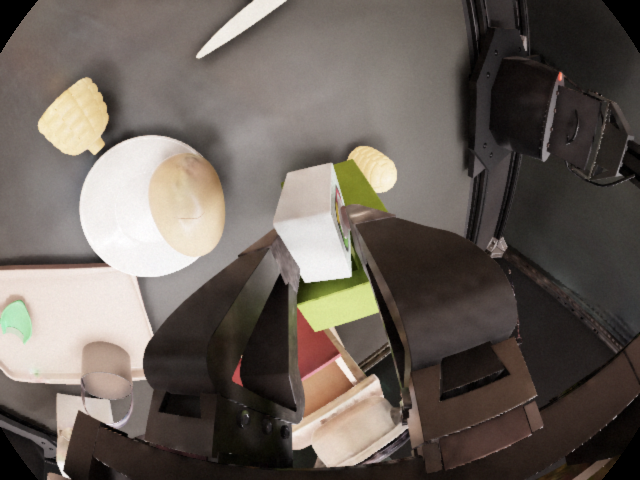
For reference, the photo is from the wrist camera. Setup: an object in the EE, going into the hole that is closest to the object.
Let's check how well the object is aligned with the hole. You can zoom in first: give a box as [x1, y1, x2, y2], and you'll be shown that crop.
[260, 150, 450, 340]
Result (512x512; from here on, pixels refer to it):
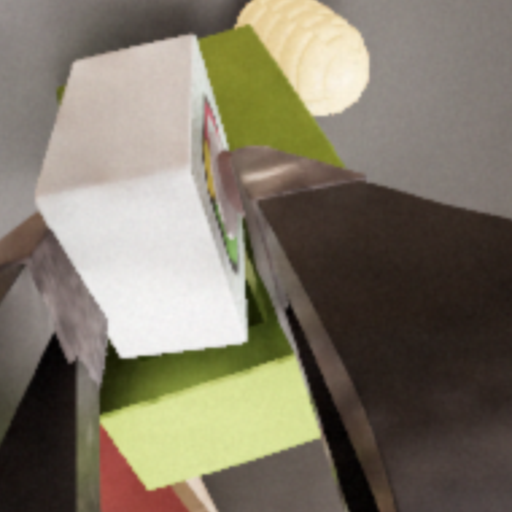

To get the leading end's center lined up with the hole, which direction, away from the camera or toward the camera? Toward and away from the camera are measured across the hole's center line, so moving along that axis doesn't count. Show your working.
Leading end at [186, 272], hole at [182, 265]
Gap along the axis ≈ 3.5 mm
Pushed straight in, it lands at [191, 285]
Its miss has a component of 21.6 px toward the camera
Scale that way ≈ 3.99 px/mm
Offset = 21.6 / 3.99 = 5.4 mm
Answer: Away

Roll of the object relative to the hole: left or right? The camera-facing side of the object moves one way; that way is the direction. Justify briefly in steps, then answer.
Across its leading end, its midline runs from [130, 280] to [244, 263]
Matched to the hole, that would run from [130, 291] to [242, 253]
So it's rolled about 14° left
Answer: Left

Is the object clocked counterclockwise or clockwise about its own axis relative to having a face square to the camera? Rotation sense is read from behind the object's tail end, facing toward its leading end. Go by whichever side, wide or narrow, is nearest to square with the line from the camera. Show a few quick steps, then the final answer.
Across its leading end, its midline runs from [130, 280] to [244, 263]
Square to the camera, that would run from [131, 293] to [241, 251]
So it's rolled about 17° clockwise
Answer: Clockwise

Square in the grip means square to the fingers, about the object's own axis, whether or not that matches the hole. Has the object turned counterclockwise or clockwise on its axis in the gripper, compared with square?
Clockwise

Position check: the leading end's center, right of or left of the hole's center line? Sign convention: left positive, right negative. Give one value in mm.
-0.3
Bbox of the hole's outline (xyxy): [108, 184, 272, 363]
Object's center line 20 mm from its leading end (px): [154, 188]
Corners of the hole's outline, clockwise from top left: [108, 221], [219, 184], [272, 319], [136, 363]
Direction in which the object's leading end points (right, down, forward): [0.28, 0.68, 0.68]
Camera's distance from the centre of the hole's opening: 12.7 cm
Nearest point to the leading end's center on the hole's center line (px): [177, 252]
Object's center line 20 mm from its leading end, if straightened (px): [156, 188]
